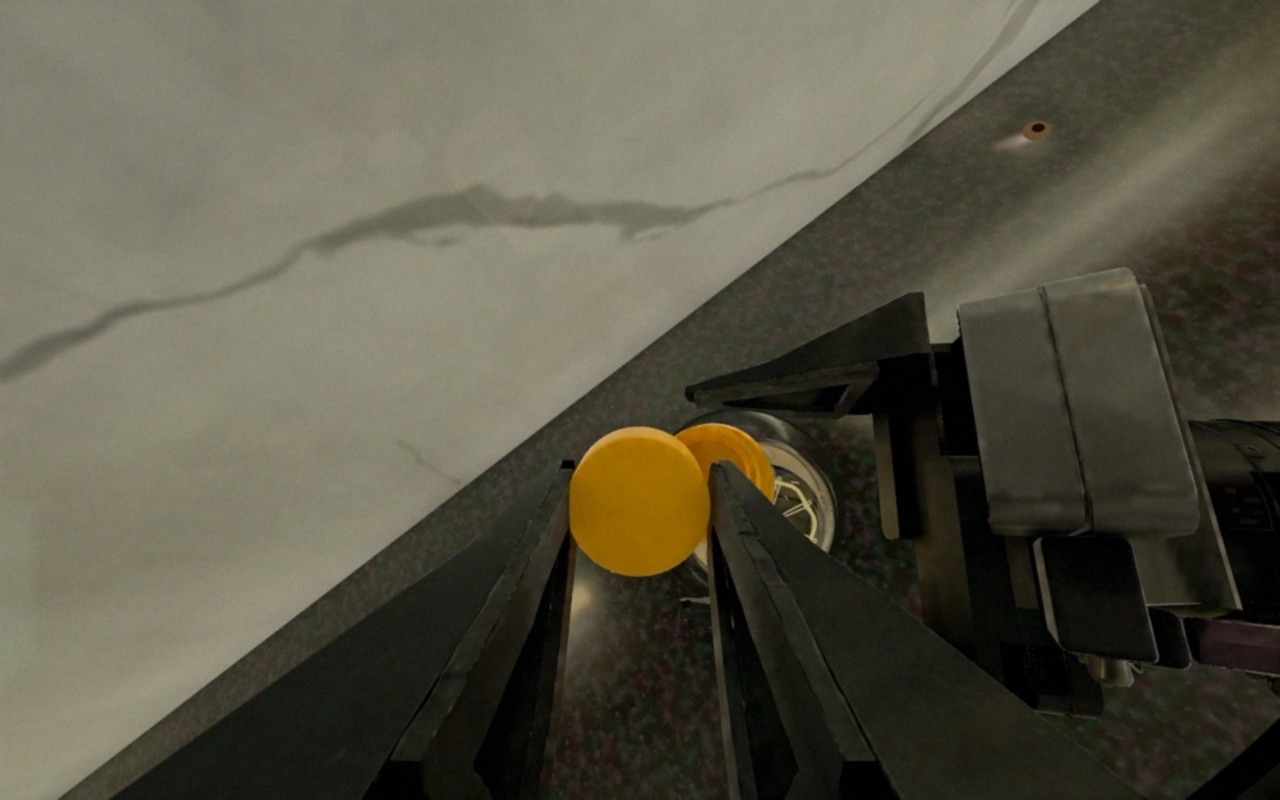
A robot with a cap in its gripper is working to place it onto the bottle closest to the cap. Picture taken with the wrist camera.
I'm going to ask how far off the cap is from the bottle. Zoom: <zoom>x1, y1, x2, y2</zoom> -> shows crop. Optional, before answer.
<zoom>490, 340, 810, 660</zoom>
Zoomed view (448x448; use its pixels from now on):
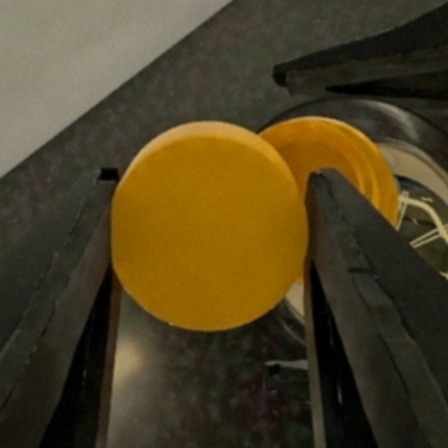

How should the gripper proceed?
Swing the cap's tail end 15 deg left and 22 deg up in the image, pivoting on its leading end. Move the cap 12.6 mm right and 4.9 mm up in the image. Then guide it straight on.
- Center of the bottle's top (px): (299,188)
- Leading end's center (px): (208,211)
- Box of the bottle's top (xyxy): [230, 118, 372, 262]
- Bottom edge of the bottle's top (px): (302,263)
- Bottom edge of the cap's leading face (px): (209,300)
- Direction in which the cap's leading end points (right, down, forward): [0.01, -0.07, 1.00]
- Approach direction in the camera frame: [0.30, 0.29, 0.91]
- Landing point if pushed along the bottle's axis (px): (229,219)
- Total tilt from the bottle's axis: 27 deg
